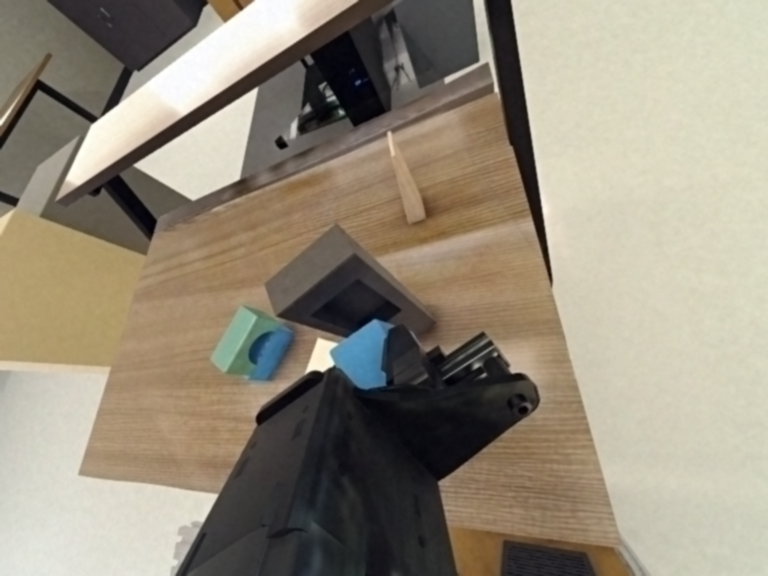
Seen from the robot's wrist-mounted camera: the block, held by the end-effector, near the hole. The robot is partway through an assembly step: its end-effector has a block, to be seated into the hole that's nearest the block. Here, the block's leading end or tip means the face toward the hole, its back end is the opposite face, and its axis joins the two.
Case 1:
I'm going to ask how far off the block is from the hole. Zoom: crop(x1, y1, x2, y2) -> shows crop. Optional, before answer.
crop(250, 220, 450, 420)
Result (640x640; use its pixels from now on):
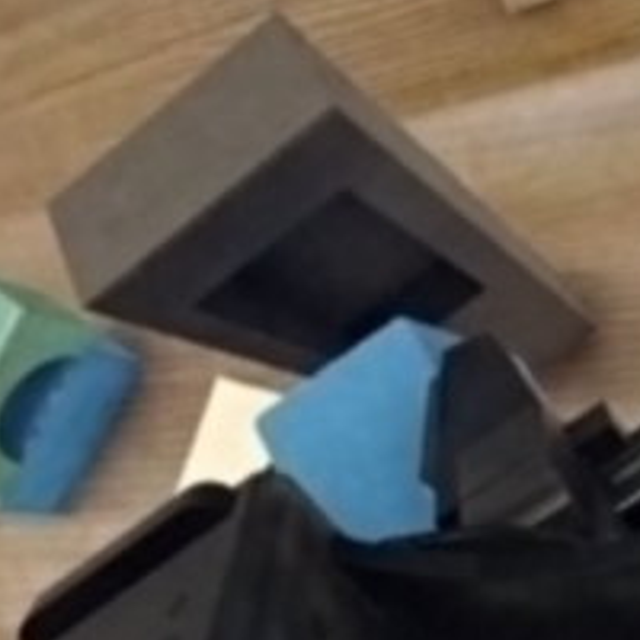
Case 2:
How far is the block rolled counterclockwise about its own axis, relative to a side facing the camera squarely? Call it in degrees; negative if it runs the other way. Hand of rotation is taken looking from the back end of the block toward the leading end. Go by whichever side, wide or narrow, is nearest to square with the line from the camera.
+18
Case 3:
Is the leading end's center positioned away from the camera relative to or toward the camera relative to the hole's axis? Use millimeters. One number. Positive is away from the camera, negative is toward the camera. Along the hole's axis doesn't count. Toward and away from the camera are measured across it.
+0.1
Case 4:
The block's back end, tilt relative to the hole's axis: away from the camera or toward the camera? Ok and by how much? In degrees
6° away
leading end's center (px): (404, 381)
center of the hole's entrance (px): (361, 296)
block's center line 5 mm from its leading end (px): (417, 405)
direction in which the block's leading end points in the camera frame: [-0.48, -0.78, 0.40]
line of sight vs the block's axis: 75°
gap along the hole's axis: 19.4 mm
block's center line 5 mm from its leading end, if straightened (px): (416, 404)
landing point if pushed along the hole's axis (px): (358, 298)
